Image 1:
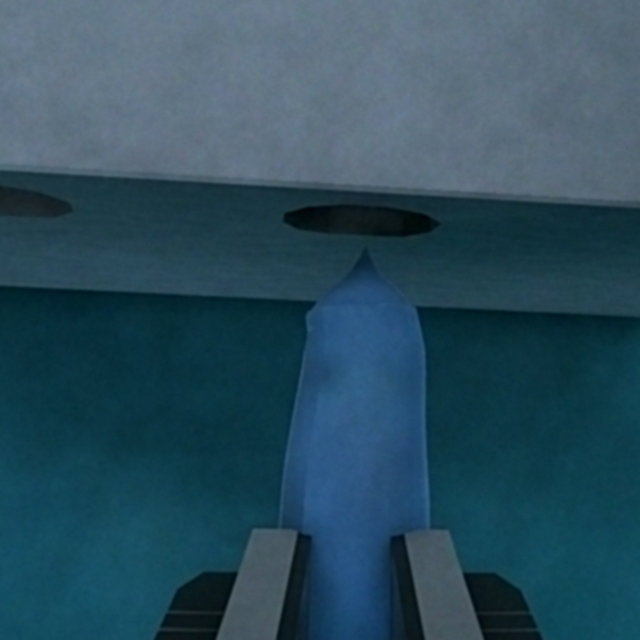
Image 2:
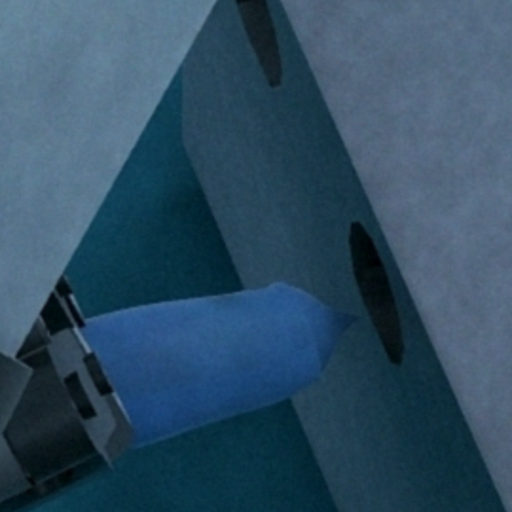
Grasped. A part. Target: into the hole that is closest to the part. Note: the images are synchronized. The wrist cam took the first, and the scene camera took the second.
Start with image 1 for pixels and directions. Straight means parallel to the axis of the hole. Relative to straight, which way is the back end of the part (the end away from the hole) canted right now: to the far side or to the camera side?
Camera side
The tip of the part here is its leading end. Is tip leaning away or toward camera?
away
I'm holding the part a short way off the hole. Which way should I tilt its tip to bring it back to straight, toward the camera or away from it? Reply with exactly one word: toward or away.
toward
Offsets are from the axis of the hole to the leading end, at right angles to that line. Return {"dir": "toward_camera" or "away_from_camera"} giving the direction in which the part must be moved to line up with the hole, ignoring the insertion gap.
{"dir": "toward_camera"}
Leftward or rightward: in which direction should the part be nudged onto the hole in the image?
Leftward
